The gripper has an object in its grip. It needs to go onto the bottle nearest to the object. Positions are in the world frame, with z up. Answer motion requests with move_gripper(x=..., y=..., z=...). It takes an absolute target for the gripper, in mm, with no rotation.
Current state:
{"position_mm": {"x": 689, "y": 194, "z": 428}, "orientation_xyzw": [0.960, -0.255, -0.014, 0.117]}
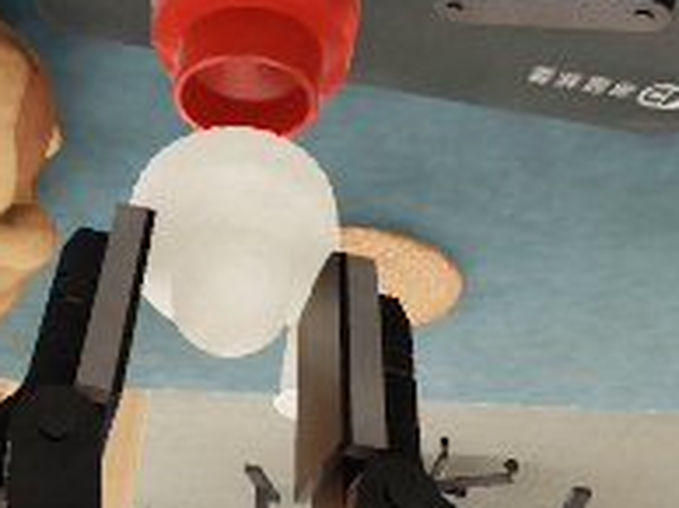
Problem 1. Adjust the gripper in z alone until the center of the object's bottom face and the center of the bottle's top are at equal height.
move_gripper(x=689, y=194, z=401)
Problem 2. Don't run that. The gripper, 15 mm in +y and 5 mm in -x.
move_gripper(x=684, y=209, z=428)
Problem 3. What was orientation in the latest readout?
[0.960, -0.255, -0.014, 0.117]
